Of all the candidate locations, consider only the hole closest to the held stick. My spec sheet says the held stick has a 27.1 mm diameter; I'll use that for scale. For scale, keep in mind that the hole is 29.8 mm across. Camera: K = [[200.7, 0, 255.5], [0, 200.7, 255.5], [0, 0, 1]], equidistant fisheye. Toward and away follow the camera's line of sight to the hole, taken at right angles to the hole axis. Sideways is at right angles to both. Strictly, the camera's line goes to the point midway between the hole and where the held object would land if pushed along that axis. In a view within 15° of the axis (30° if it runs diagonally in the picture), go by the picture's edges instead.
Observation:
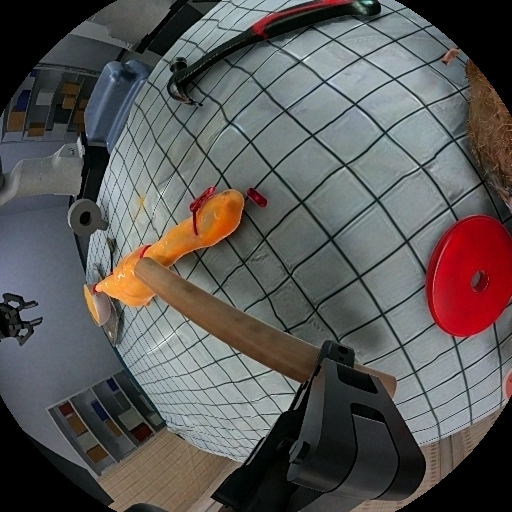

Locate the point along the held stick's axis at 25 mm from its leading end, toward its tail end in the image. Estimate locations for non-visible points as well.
[157, 278]
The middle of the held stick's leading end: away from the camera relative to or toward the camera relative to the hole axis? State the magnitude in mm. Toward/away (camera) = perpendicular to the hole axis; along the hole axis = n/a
Hard to tell from this view: somewhere between 10.0 mm toward and 0.0 mm. A closer look or another angle would help.
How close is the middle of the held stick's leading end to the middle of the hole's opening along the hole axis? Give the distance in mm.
Unclear from this far: about 244 to 290 mm. A closer look would settle it.
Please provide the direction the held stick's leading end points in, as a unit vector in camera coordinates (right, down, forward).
[-0.86, -0.34, 0.39]
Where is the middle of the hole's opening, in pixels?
[86, 218]
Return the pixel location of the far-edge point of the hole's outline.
[90, 223]
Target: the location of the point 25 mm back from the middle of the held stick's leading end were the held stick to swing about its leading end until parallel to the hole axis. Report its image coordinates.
[157, 278]
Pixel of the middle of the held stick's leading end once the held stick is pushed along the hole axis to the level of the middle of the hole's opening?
[85, 218]
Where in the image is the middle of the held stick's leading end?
[144, 268]
